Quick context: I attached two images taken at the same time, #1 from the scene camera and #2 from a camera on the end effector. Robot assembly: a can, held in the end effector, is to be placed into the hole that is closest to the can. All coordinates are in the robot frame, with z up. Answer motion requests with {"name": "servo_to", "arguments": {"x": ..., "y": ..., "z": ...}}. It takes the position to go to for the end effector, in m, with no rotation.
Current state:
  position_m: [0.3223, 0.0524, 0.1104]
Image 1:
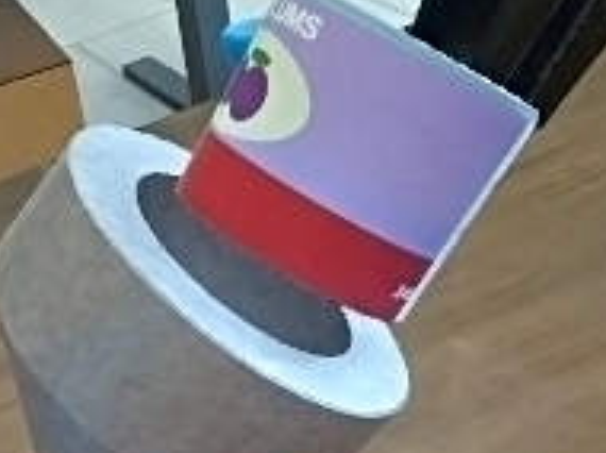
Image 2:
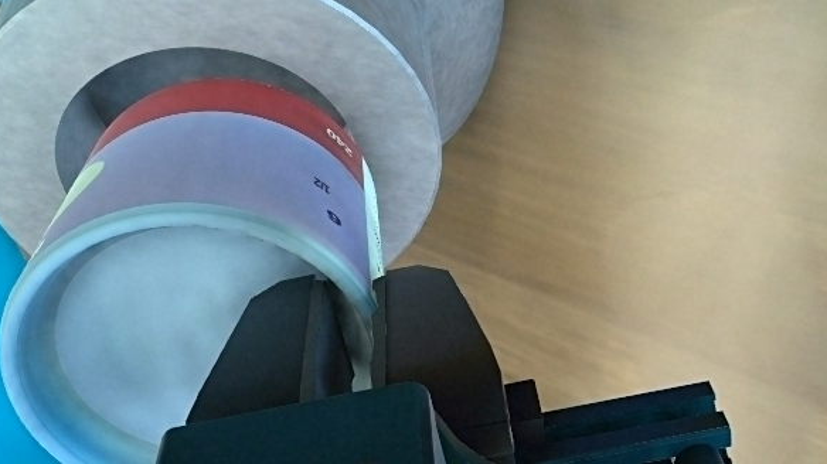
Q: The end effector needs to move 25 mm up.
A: {"name": "servo_to", "arguments": {"x": 0.3223, "y": 0.0524, "z": 0.1354}}
